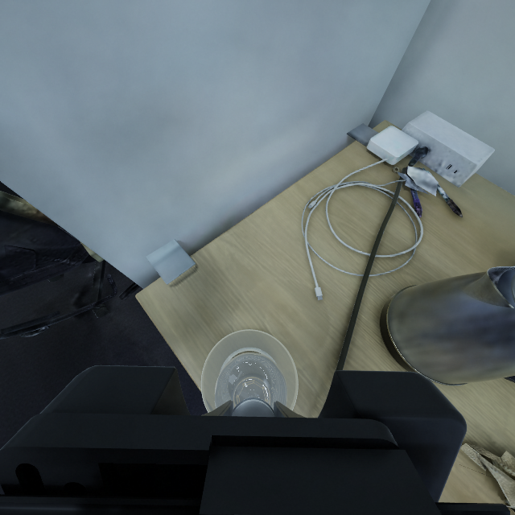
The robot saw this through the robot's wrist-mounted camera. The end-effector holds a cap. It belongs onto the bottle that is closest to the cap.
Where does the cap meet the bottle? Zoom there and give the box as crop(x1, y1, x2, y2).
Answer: crop(190, 350, 320, 480)
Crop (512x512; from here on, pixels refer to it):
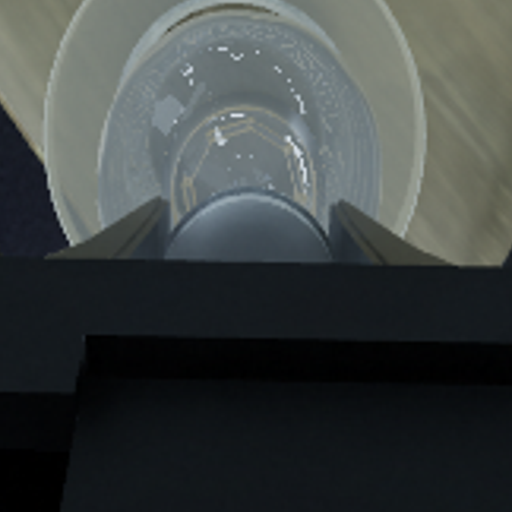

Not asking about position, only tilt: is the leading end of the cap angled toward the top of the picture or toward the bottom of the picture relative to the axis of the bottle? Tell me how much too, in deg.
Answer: Can't tell exactly from this view: probably between 27 deg up and 8 deg down. I'd look again from closer, or from another side.

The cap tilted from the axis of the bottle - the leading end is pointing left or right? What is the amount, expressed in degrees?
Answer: Can't tell exactly from this view: probably between 21 deg left and 14 deg right. A closer look or another angle would help.

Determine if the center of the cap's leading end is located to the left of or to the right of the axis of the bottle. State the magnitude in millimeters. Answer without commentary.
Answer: 0 mm

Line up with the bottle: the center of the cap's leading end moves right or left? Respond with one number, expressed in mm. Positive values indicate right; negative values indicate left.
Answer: 0

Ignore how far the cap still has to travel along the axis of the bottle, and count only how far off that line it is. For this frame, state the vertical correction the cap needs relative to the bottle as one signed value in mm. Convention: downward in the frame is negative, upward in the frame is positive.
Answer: +12 mm

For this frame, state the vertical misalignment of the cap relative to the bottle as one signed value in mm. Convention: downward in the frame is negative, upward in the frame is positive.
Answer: -12 mm
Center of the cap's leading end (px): (247,302)
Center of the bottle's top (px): (244,192)
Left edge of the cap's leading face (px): (149,302)
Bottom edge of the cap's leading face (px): (246,431)
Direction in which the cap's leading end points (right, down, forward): [-0.01, 0.49, 0.87]
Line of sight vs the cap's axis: 8 deg
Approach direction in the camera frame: [-0.04, 0.44, 0.90]

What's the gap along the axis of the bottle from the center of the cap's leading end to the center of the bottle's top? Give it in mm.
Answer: Unclear when looking along the axis: probably 6 to 25 mm. A look from the side would settle it.
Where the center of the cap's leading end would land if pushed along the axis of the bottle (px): (245,273)
